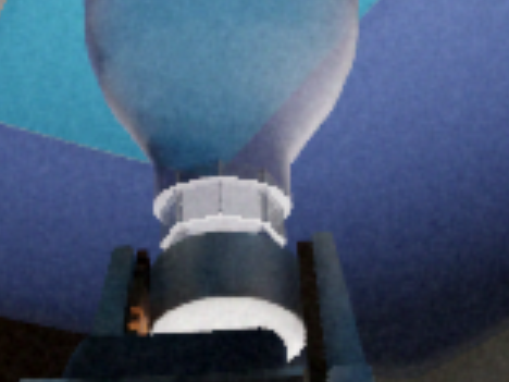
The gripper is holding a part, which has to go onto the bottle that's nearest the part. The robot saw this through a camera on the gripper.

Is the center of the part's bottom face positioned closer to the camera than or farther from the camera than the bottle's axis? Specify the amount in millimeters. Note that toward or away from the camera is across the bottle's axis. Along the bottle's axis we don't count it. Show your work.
Leading end at (226, 274), bottle at (223, 244)
Gap along the axis ≈ 5.0 mm
Pushed straight on, it lands at (225, 252)
Its miss has a component of 7.5 px farther from the camera
Scale that way ≈ 2.21 px/mm
Offset = 7.5 / 2.21 = 3.4 mm
So: 3.4 mm farther

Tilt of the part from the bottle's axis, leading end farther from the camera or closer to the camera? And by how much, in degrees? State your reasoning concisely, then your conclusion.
Leading end at (226, 274)
10 mm back along its center line: (227, 315)
If it were straight, that would be at (227, 320)
The difference has a component of 4.0 px closer to the camera
At about 1.92 px/mm, that's 4.0 / 1.92 = 2.1 mm
Its tail end leans asin(2.1 / 10) = 12° that way, so its leading end points farther from the camera
So: 12 degrees farther
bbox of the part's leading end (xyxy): [150, 226, 302, 316]
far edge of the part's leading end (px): (226, 316)
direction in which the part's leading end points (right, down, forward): [-0.05, -0.56, 0.82]
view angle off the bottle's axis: 63 degrees
